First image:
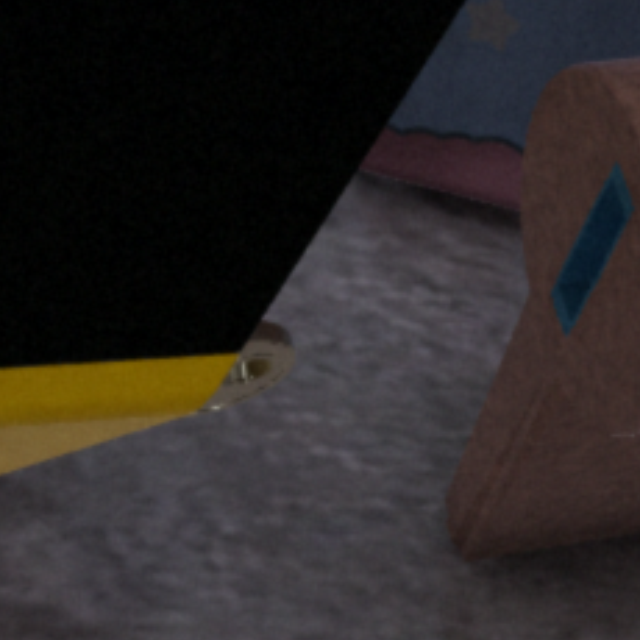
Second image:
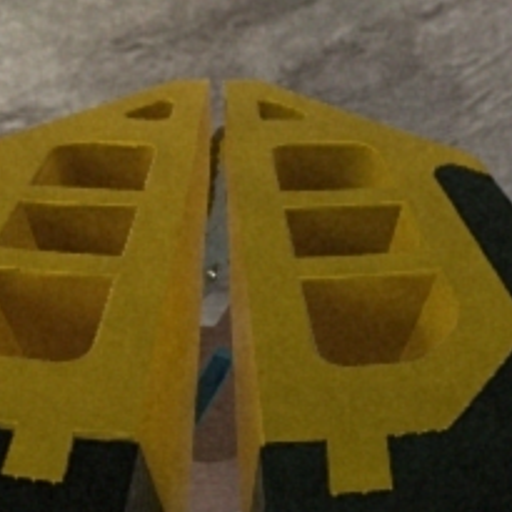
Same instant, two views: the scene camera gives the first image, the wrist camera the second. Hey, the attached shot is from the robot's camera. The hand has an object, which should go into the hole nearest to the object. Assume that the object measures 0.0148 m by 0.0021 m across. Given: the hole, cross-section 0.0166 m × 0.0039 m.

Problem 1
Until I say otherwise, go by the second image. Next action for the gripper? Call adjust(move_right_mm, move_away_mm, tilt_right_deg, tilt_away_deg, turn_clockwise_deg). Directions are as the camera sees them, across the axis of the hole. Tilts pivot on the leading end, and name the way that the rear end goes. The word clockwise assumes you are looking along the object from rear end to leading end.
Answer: adjust(-0.7, -5.7, -7, -14, -6)
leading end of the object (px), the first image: [293, 346]
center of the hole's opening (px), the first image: [590, 252]
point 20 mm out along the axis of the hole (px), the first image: [359, 281]
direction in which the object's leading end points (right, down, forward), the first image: [0.94, -0.27, 0.18]
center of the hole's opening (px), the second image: [204, 390]
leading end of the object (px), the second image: [204, 293]
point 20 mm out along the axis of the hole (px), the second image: [201, 337]
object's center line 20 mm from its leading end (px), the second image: [216, 194]
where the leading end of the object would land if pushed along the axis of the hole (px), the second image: [207, 364]
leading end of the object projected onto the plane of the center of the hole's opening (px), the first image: [580, 307]
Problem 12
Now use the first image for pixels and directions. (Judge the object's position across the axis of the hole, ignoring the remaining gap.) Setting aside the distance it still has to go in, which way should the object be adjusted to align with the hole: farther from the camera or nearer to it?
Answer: Nearer
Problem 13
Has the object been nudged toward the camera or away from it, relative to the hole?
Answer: Away from it
